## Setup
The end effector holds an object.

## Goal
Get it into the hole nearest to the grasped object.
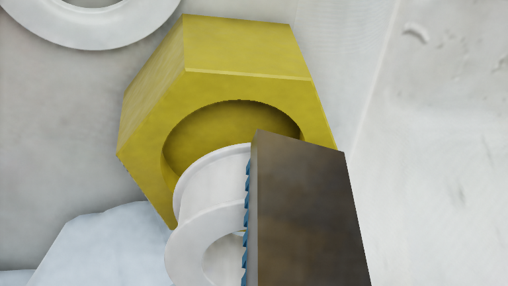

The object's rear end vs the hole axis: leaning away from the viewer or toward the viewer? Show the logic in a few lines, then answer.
If it were straight, the object would be seen about 44° from end-on
It's seen about 48° from end-on
Its rear end leans 48 - 44 = 4° away from the viewer, so its leading end points toward the viewer
Answer: Away
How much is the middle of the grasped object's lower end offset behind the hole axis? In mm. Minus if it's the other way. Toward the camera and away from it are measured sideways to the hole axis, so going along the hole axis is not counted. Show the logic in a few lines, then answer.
Leading end at [258, 205], hole at [234, 162]
Gap along the axis ≈ 22.8 mm
Pushed straight in, it lands at [246, 141]
Its miss has a component of 17.8 px toward the viewer
Scale that way ≈ 3.11 px/mm
Offset = 17.8 / 3.11 = 5.7 mm
Answer: -5.7
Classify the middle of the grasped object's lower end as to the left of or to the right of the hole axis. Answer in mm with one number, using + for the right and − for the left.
3.8
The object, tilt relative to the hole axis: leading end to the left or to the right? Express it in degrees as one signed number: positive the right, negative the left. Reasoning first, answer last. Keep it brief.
Leading end at [258, 205]
10 mm back along its center line: [259, 242]
If it were straight, that would be at [265, 240]
The difference has a component of 6.6 px to the left
At about 5.0 px/mm, that's 6.6 / 5.0 = 1.3 mm
Its rear end leans asin(1.3 / 10) = 7° that way, so its leading end points to the right
Answer: 7
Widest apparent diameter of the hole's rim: 147 px
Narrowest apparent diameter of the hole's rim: 114 px
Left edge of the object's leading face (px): [174, 211]
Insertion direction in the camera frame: [-0.12, -0.60, 0.79]
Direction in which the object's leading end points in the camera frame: [0.00, -0.66, 0.75]
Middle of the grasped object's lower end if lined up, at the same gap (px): [244, 226]
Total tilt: 8°
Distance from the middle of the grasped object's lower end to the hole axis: 6.9 mm
